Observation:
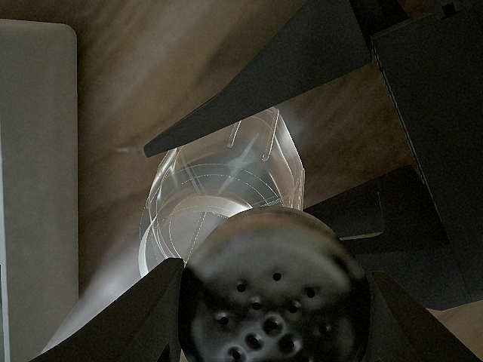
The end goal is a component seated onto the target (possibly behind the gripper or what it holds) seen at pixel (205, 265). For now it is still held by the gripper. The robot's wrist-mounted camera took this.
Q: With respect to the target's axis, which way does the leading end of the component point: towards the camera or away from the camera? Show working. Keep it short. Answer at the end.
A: Leading end at (272, 288)
20 mm back along its center line: (272, 322)
If it were straight, that would be at (269, 344)
The difference has a component of 21.2 px towards the camera
At about 5.33 px/mm, that's 21.2 / 5.33 = 4.0 mm
Its rear end leans asin(4.0 / 20) = 12° that way, so its leading end points away from the camera
So: Away
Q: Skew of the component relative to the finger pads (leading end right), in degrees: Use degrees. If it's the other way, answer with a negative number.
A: 0
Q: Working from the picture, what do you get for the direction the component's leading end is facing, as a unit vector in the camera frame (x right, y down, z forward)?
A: [0.05, -0.09, 0.99]
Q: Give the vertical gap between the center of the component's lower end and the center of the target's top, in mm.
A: 9.7 mm
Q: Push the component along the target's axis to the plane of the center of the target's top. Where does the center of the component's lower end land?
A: (273, 267)
